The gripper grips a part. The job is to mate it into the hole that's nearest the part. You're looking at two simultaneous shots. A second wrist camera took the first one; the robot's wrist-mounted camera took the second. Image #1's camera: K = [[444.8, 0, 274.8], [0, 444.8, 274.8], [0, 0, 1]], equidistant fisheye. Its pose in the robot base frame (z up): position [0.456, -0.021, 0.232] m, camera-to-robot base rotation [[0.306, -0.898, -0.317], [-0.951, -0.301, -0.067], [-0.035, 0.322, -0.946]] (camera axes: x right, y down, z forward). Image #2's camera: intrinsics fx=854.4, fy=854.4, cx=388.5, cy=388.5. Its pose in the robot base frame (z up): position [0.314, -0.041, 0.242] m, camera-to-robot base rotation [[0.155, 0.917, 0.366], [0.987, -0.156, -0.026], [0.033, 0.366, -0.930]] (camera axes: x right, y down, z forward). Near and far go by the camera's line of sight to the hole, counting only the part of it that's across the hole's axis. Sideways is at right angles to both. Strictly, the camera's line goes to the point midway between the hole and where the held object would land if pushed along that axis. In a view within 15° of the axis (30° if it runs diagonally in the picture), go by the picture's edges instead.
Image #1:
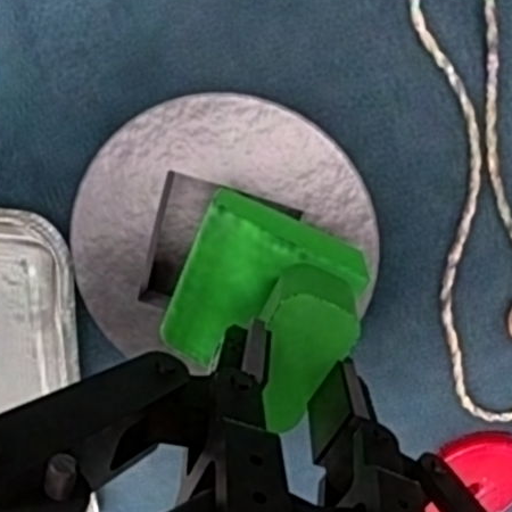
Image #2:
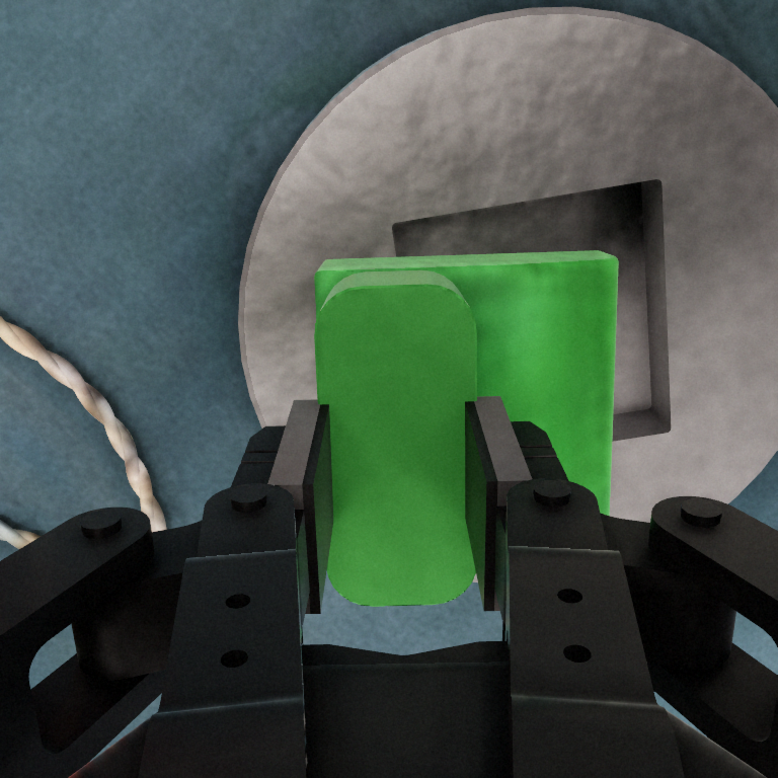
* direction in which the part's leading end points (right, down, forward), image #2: [0.00, -0.24, 0.97]
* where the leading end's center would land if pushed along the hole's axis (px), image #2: (452,359)
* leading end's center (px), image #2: (463,393)
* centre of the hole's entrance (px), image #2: (538,333)
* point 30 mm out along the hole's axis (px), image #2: (564,373)
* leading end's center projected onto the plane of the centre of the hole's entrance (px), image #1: (264,266)
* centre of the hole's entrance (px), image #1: (216,258)
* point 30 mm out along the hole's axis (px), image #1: (204,279)
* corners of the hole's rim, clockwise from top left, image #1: (168,169), (306,212), (261,340), (137,300)

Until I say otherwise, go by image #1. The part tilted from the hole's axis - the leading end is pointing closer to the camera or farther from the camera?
closer
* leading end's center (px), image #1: (260,283)

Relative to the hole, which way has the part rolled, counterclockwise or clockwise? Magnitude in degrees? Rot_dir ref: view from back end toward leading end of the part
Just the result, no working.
clockwise, 7.4°

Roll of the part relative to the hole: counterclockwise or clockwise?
clockwise

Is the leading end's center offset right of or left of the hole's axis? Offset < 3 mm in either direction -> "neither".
right

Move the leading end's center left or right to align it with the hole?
left
